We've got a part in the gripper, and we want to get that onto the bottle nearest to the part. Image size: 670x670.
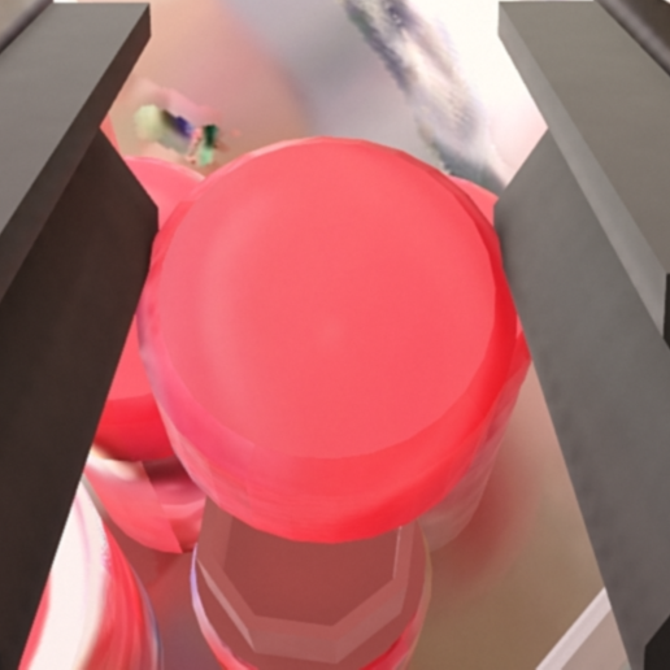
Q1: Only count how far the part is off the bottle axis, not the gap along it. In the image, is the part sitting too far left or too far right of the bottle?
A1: Right
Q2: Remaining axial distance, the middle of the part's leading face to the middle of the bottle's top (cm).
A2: Hard to tell from nearly end-on: probably 2.30 to 4.10 cm. A look from the side would settle it.
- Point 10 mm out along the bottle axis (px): [305, 504]
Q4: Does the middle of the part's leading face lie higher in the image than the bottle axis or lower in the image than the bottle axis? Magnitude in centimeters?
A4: Higher, 0.58 cm
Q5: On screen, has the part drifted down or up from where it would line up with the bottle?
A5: Up
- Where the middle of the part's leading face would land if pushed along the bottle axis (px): [329, 472]
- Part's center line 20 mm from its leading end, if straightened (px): [326, 290]
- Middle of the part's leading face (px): [327, 373]
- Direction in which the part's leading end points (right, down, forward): [-0.02, 0.43, 0.90]
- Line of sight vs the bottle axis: 12°
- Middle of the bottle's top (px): [307, 526]
